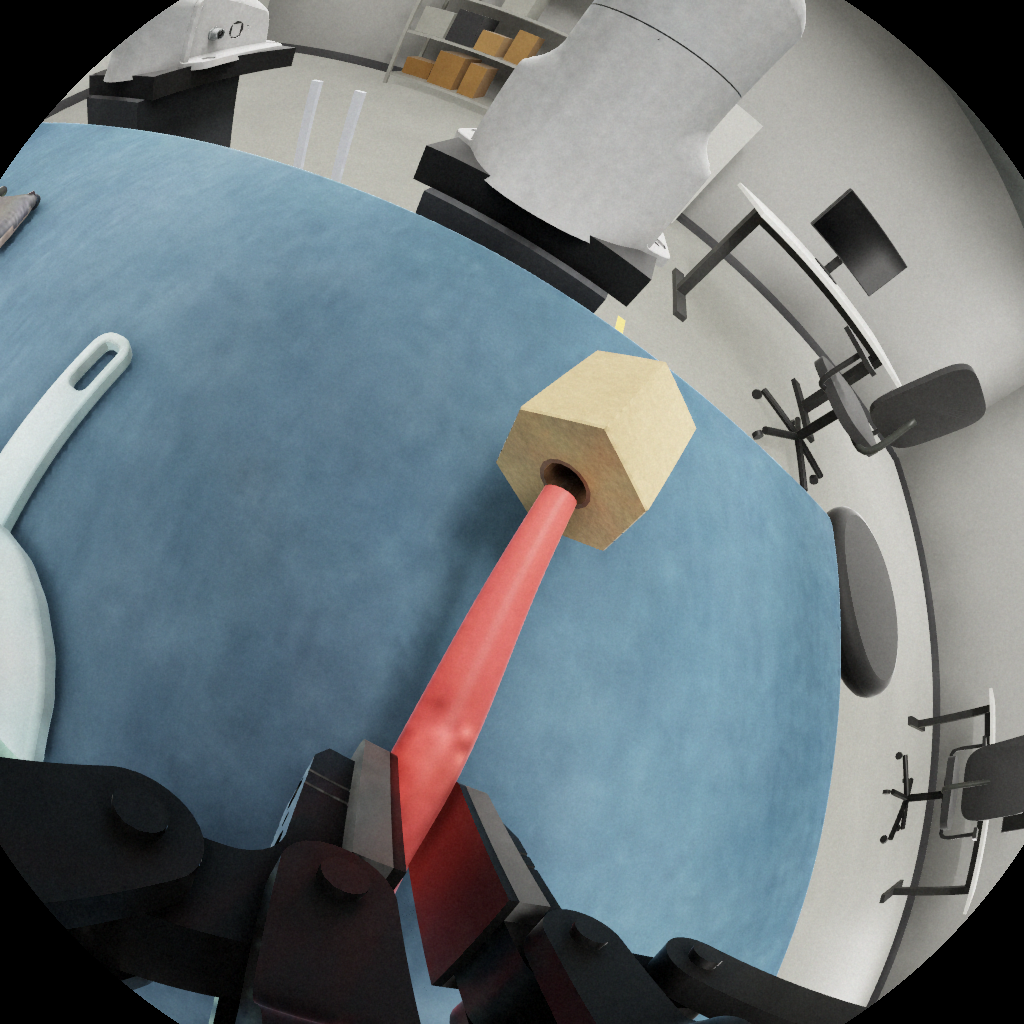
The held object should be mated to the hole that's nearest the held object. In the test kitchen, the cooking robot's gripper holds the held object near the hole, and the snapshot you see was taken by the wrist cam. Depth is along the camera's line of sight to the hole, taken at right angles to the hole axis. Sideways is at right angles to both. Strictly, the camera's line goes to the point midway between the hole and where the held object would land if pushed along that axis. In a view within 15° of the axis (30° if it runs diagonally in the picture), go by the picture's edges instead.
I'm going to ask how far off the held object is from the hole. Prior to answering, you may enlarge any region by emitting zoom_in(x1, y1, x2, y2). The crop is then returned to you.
zoom_in(390, 430, 640, 680)
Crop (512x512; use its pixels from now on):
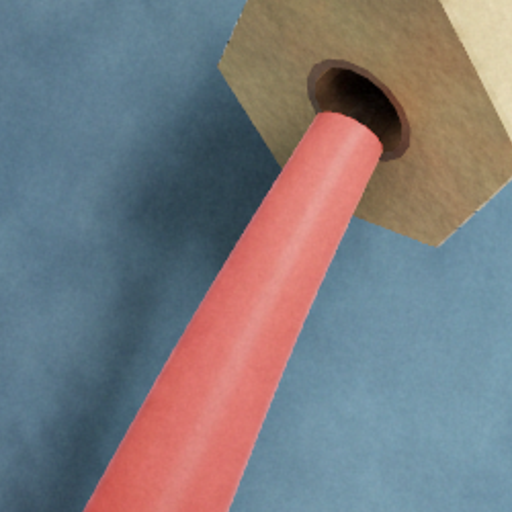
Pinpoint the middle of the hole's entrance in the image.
(357, 111)
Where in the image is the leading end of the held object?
(348, 134)
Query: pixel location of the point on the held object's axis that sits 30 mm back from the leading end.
(213, 389)
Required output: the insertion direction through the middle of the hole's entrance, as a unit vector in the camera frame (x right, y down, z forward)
[0.58, -0.59, 0.56]
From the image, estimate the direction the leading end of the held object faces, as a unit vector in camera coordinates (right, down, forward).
[0.46, -0.82, 0.34]
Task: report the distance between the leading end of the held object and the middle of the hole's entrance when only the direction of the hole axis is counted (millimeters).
3.2 mm
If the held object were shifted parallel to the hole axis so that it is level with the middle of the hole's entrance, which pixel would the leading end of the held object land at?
(363, 117)
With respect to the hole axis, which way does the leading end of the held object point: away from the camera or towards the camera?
towards
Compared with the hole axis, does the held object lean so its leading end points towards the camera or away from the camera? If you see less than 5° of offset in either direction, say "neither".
towards
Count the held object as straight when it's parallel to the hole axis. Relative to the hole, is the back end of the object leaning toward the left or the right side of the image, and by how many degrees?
Toward the right side, 13 degrees
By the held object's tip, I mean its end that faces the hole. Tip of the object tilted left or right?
Left
